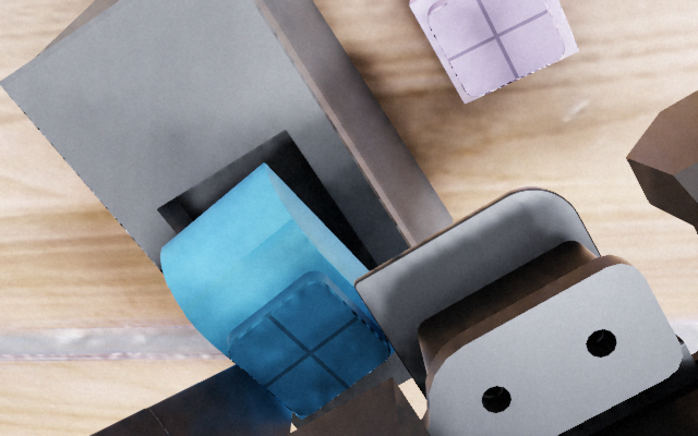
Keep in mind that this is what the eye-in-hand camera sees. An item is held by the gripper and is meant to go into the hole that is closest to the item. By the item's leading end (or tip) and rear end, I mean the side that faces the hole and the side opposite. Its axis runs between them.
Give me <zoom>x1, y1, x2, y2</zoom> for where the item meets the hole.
<zoom>30, 6, 460, 436</zoom>
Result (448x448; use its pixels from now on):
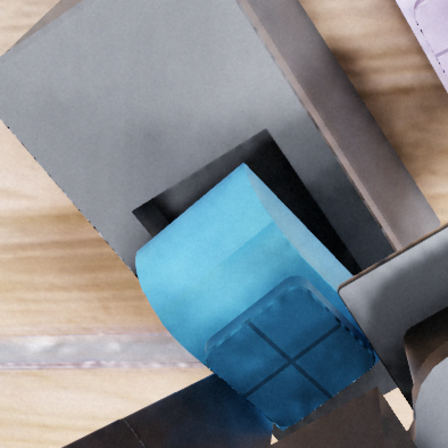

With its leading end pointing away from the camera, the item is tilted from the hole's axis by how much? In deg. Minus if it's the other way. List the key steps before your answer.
If it were straight, the item would be seen about 29° from end-on
It's seen about 30° from end-on
Its rear end leans 30 - 29 = 1° away from the camera, so its leading end points towards the camera
Answer: -1

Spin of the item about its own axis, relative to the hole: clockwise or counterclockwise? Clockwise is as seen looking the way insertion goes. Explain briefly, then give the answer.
Across its leading end, its midline runs from (211, 318) to (315, 236)
Matched to the hole, that would run from (205, 311) to (321, 243)
So it's rolled about 8° counterclockwise
Answer: Counterclockwise

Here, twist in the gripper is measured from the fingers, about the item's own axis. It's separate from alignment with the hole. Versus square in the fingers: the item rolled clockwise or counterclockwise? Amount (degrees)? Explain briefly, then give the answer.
Across its leading end, its midline runs from (211, 318) to (315, 236)
Square in the fingers, that would run from (205, 311) to (321, 243)
So it's rolled about 8° counterclockwise
Answer: 8° counterclockwise

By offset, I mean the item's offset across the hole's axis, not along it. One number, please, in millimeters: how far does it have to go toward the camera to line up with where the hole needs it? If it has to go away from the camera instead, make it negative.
+3.0 mm

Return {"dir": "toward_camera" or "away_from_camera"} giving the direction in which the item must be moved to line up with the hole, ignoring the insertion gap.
{"dir": "toward_camera"}

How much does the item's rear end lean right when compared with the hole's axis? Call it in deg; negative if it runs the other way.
1

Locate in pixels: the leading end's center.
(262, 278)

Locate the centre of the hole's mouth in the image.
(262, 257)

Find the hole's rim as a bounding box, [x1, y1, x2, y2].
[131, 127, 381, 367]

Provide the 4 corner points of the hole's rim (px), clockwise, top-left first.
(131, 211), (266, 127), (381, 298), (259, 367)

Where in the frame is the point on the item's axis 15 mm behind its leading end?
(264, 313)

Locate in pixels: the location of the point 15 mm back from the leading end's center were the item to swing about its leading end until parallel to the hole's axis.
(263, 313)

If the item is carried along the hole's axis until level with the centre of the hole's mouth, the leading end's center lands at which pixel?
(262, 268)

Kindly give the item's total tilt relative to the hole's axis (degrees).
1
